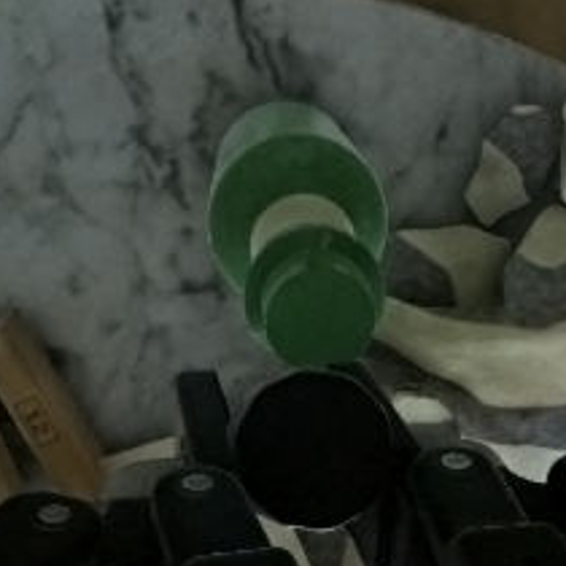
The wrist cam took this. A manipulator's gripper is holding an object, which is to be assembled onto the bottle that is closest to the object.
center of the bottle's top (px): [320, 322]
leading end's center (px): [295, 450]
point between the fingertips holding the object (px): [267, 416]
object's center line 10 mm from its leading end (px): [308, 451]
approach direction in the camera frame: [0.11, -0.26, 0.96]
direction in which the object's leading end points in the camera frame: [-0.02, 0.16, 0.99]
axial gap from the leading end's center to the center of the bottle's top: 33.8 mm
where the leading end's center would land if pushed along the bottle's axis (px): [288, 370]

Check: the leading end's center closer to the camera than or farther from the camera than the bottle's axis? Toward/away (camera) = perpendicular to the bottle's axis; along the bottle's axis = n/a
farther

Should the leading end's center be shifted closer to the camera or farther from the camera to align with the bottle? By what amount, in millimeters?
closer, 8.2 mm

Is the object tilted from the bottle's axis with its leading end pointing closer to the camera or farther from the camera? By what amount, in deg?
farther, 23 degrees

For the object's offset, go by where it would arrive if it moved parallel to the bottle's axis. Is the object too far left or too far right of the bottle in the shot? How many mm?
Left, 7.1 mm
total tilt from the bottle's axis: 26 degrees
